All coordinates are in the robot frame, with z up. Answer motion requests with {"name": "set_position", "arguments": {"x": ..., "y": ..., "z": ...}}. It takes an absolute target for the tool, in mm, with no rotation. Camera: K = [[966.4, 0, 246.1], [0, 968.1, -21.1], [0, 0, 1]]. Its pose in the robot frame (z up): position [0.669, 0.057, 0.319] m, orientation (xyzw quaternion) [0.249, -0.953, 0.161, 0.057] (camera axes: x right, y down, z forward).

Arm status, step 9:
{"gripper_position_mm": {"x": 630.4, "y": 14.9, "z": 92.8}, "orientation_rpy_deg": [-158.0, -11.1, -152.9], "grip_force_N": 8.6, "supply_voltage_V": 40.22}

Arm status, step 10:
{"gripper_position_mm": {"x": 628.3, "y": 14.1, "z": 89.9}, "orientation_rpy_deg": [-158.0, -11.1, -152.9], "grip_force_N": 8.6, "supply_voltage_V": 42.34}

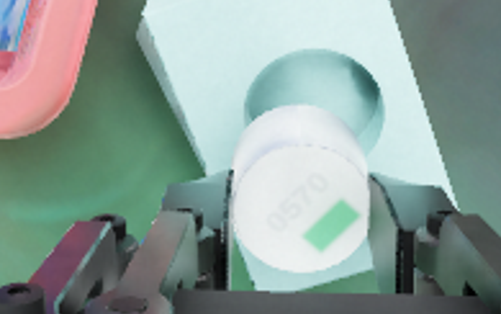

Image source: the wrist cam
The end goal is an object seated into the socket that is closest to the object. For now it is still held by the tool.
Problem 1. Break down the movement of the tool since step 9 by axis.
{"x": -2.1, "y": -0.8, "z": -2.9}
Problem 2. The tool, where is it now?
{"x": 628.3, "y": 14.1, "z": 89.9}
